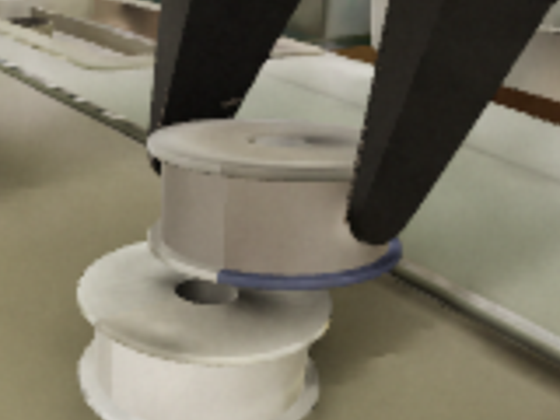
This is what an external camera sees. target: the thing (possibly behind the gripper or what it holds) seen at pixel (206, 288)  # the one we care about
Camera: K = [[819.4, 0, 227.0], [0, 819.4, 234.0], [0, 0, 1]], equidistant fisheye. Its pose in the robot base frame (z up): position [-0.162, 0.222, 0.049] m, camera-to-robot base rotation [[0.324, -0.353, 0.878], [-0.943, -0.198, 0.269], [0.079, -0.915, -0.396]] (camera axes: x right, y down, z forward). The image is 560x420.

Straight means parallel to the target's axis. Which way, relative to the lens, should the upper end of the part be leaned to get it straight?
Toward the lens

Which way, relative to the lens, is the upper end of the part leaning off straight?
Away from the lens

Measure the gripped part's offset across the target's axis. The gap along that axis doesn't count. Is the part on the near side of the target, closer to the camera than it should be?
No

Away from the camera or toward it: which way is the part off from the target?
away

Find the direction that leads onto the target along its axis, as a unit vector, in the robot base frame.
[0.00, 0.00, -1.00]

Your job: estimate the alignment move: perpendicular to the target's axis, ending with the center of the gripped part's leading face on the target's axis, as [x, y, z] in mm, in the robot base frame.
[-4.2, 5.5, 0.0]

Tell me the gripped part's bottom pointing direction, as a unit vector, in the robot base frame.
[-0.08, -0.08, -0.99]

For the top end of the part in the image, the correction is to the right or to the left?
right

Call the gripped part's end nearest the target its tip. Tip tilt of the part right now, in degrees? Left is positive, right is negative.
-3°

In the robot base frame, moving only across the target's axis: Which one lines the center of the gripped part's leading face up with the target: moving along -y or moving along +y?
+y
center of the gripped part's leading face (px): x=274, y=245
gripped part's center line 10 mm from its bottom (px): x=279, y=147
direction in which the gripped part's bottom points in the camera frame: [-0.03, 0.95, 0.30]
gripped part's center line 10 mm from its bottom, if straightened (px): x=285, y=150
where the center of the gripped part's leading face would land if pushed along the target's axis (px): x=270, y=283
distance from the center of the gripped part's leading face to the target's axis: 6.9 mm
